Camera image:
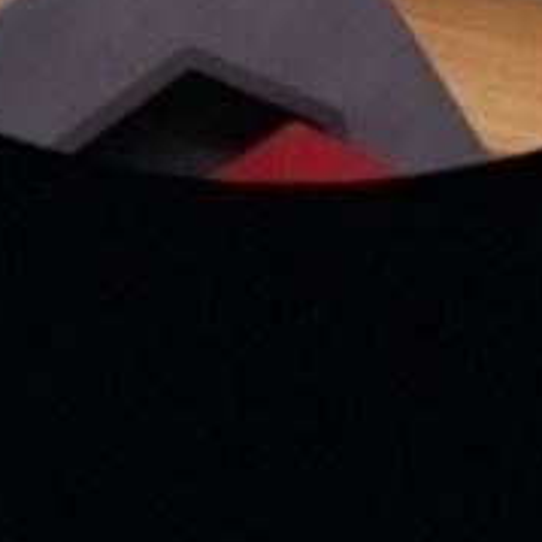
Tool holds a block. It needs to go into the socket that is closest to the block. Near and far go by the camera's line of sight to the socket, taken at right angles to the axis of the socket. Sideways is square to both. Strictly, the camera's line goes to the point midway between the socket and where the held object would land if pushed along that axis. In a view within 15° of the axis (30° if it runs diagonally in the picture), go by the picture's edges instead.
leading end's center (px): (306, 264)
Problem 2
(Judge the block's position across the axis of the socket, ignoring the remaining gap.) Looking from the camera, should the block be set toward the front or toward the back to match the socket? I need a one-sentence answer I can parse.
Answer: It should be set toward the front.
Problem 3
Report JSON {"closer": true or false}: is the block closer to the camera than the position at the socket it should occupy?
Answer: {"closer": false}
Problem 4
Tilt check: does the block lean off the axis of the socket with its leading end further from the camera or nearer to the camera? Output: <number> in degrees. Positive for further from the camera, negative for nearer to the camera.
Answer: 6
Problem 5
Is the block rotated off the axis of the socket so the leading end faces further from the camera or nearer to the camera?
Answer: further
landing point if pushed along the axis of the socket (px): (285, 230)
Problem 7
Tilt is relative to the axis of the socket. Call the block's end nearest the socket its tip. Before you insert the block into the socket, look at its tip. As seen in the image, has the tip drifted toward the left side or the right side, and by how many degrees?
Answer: The right side, 12 degrees
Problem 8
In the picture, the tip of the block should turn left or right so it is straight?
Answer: left
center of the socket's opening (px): (206, 213)
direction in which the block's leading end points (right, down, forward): [0.09, -0.29, 0.95]
